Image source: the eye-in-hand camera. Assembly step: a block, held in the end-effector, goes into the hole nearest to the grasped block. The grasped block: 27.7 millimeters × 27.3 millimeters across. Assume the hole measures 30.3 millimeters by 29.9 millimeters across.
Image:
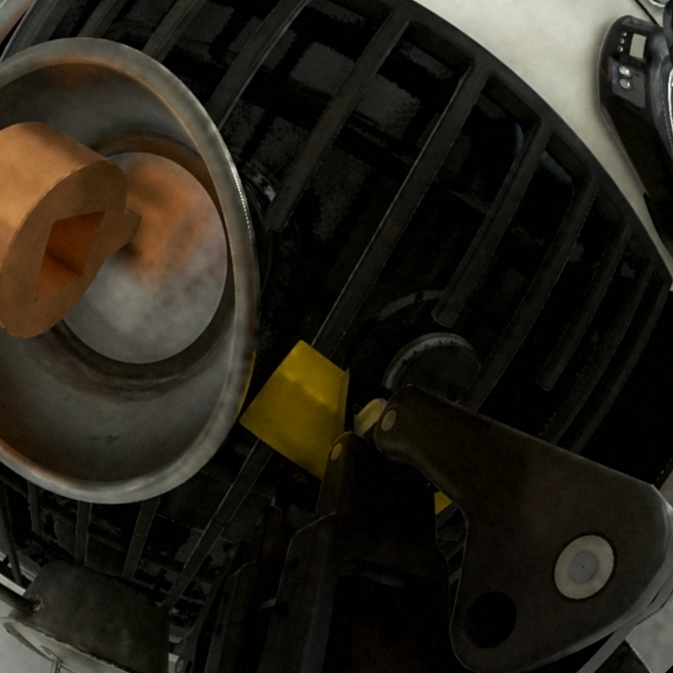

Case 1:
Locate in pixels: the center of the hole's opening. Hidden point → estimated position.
[69, 253]
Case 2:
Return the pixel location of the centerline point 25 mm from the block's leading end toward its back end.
[327, 420]
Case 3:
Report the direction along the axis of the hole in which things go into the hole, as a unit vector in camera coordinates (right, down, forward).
[-0.83, -0.51, -0.23]
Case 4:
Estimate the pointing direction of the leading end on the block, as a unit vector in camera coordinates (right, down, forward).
[-0.80, -0.60, 0.00]
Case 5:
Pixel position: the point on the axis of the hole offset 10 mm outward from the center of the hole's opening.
[89, 267]
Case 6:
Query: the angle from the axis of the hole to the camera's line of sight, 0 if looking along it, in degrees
62°
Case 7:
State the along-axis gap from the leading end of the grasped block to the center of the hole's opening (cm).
8.4 cm
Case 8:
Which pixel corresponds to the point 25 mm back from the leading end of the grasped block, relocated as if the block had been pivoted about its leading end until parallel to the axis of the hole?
[329, 410]
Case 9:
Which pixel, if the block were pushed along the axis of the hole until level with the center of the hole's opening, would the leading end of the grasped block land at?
[74, 257]
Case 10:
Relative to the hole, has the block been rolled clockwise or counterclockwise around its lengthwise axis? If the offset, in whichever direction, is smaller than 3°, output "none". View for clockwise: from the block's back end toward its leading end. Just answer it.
none
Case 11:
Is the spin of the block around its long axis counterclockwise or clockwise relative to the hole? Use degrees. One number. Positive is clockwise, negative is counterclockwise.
-2
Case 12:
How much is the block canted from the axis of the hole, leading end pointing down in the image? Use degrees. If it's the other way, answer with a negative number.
-8
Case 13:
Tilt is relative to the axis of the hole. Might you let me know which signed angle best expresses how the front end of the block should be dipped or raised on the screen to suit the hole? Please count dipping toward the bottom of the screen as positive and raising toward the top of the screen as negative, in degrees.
+8°
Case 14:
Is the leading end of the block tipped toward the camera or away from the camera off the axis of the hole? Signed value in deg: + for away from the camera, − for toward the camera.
12
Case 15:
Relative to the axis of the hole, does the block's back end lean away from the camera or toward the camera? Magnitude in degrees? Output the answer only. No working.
Toward, 12°
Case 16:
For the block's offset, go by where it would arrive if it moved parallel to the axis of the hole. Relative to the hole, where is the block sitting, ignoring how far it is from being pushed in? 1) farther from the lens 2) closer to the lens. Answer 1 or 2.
1
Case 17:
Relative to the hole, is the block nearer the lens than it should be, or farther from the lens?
Farther
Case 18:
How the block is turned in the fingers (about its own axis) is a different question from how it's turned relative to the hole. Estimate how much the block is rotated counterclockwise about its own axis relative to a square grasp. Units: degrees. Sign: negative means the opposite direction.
-2
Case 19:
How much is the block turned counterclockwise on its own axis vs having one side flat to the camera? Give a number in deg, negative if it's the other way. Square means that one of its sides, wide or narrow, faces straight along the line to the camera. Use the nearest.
32
